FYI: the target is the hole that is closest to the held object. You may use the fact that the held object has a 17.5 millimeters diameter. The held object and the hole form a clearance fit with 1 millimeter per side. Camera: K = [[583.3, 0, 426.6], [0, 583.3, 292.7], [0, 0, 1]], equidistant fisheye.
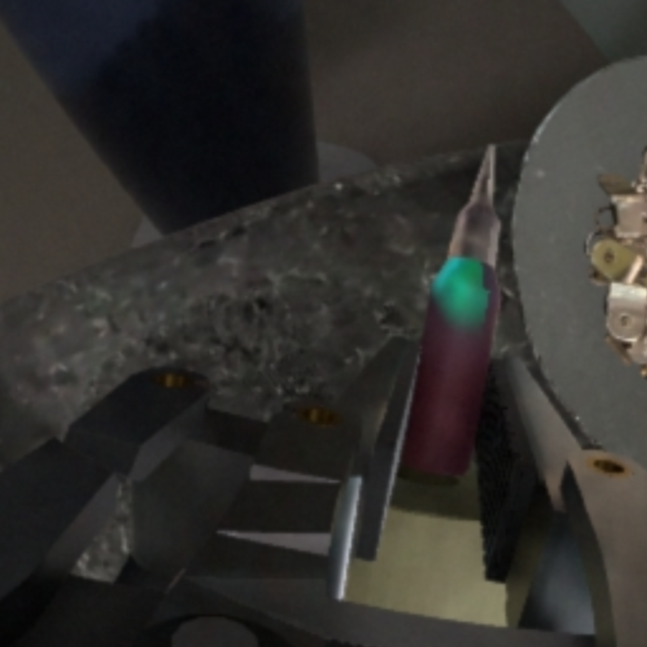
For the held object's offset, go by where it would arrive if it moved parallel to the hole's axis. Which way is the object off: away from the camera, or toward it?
toward
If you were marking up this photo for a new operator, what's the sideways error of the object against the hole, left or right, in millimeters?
Right, 2.3 mm
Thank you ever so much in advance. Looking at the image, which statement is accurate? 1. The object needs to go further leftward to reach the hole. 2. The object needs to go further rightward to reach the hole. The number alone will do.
1
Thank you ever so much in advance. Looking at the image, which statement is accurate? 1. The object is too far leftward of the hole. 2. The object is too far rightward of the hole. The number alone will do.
2
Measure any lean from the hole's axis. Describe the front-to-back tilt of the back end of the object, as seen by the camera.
Leaning away from the camera
